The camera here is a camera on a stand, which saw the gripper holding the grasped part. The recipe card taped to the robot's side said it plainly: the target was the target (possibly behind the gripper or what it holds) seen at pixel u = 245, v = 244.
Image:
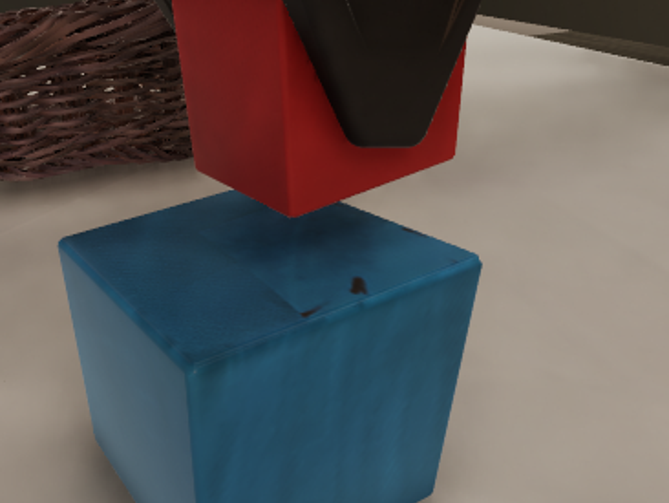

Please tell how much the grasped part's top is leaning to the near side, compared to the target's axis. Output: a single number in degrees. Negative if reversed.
2
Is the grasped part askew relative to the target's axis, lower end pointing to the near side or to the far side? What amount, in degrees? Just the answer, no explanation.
2° to the far side
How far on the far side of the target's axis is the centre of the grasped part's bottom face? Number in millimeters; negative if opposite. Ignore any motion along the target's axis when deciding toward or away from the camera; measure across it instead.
8.8
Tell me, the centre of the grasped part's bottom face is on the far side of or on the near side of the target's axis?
Far side
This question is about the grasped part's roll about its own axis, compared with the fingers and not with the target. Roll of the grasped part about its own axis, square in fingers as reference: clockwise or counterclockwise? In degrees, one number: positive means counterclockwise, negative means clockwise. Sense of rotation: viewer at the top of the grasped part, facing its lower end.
-1
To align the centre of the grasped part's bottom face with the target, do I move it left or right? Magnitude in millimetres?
10.9 mm left
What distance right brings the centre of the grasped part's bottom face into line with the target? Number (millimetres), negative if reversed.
-10.9
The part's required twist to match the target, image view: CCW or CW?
CCW
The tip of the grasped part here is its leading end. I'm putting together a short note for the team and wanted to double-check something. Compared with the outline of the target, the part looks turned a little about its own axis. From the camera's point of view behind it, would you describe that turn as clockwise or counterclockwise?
Clockwise
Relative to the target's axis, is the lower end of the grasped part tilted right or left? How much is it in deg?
3° right
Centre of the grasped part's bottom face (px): (315, 166)
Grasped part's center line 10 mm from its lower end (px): (314, 102)
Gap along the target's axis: 9.7 mm
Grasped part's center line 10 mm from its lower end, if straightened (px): (318, 101)
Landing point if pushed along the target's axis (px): (313, 221)
